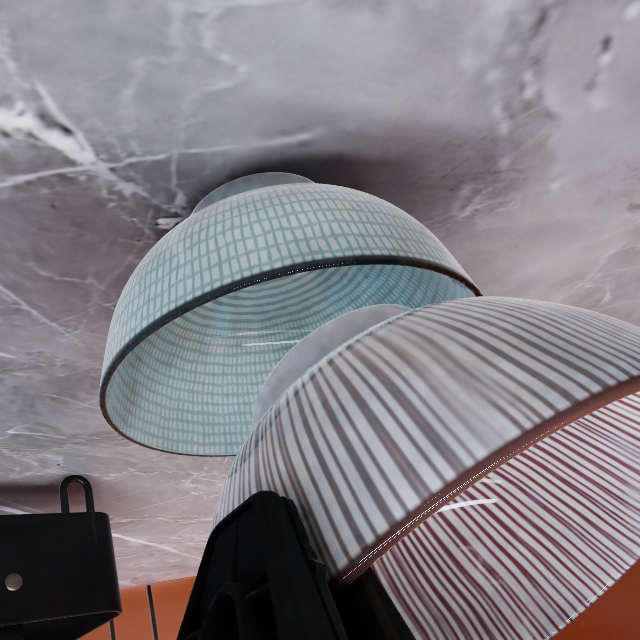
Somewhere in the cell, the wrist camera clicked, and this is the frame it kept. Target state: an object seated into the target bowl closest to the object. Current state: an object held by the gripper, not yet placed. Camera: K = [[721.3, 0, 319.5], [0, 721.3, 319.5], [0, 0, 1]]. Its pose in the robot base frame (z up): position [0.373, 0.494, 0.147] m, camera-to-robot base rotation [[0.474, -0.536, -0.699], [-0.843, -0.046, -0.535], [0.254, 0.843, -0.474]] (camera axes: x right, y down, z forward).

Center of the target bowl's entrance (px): [300, 376]
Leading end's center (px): [344, 383]
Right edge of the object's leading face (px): [431, 334]
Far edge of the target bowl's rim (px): [321, 436]
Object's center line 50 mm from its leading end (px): [471, 556]
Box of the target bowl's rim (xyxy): [107, 264, 481, 453]
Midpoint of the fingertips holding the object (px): [278, 525]
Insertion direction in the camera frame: [-0.25, -0.84, 0.47]
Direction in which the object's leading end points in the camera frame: [-0.48, -0.62, 0.62]
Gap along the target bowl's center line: 19.3 mm
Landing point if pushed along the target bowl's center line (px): [324, 316]

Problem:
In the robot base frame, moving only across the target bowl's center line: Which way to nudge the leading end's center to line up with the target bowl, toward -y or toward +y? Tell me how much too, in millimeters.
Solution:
-y, 10.0 mm

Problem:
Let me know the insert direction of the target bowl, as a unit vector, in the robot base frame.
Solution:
[0.00, 0.00, -1.00]

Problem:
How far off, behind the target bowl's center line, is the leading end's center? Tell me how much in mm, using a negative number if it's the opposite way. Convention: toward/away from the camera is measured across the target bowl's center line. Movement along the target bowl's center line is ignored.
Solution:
-31.6

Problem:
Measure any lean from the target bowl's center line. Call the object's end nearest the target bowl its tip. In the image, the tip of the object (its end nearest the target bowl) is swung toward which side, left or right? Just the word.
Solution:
left

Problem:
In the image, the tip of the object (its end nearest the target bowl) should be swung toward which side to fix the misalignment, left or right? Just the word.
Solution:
right

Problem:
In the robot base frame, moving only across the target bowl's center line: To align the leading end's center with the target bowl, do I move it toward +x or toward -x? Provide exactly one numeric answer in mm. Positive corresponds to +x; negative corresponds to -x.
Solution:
-31.8

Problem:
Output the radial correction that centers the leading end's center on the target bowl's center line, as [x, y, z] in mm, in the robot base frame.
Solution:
[-31.8, -10.0, 0.0]

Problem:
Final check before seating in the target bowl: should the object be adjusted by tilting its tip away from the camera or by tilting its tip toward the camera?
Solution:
It should be adjusted by tilting its tip 12.2° toward the camera.

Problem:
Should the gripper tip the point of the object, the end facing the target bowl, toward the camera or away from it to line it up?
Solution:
Toward the camera
